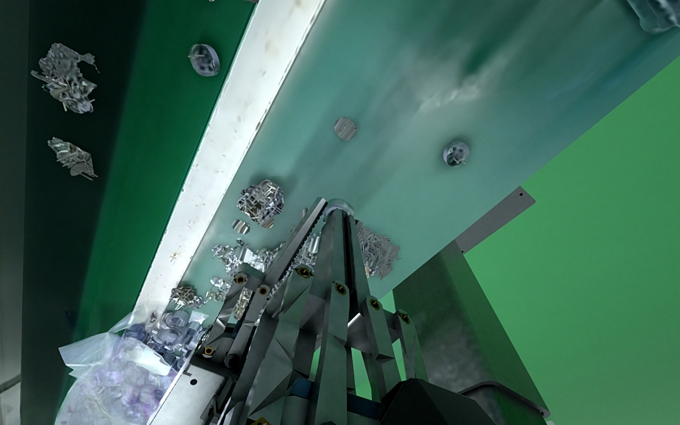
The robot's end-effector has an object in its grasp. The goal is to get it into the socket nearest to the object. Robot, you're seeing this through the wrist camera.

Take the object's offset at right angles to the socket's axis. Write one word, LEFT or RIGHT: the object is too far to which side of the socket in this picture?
RIGHT

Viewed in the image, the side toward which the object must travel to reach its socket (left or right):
Left
